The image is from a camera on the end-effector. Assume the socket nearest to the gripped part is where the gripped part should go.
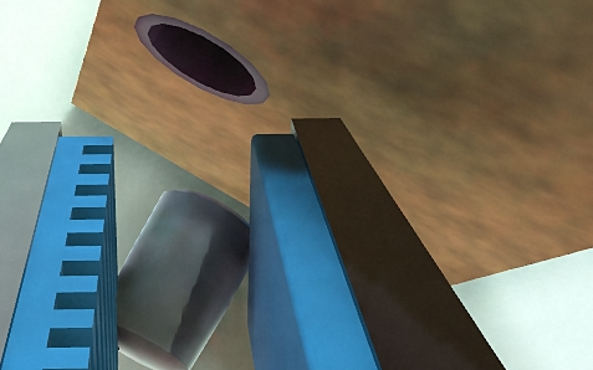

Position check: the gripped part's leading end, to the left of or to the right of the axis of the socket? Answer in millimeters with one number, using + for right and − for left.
6.7

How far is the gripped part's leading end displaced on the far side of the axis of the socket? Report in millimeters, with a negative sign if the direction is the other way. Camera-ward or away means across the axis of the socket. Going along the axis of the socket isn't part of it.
-2.7

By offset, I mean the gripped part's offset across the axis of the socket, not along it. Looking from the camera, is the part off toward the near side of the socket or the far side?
Near side

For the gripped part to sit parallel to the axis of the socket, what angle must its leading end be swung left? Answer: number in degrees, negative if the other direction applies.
0

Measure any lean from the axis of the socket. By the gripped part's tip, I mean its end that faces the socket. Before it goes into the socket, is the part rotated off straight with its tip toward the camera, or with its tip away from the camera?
It's rotated with its tip away from the camera.

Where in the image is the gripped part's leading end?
[214, 214]

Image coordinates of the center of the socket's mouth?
[201, 61]

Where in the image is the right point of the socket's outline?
[255, 91]

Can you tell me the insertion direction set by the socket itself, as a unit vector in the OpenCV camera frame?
[0.47, -0.86, 0.17]

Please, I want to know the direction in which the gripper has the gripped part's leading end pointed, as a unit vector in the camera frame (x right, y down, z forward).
[0.46, -0.85, 0.24]

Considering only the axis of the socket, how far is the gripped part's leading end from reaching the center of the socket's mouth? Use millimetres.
11.2 mm

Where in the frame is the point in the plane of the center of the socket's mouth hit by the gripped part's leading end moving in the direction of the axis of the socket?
[281, 92]
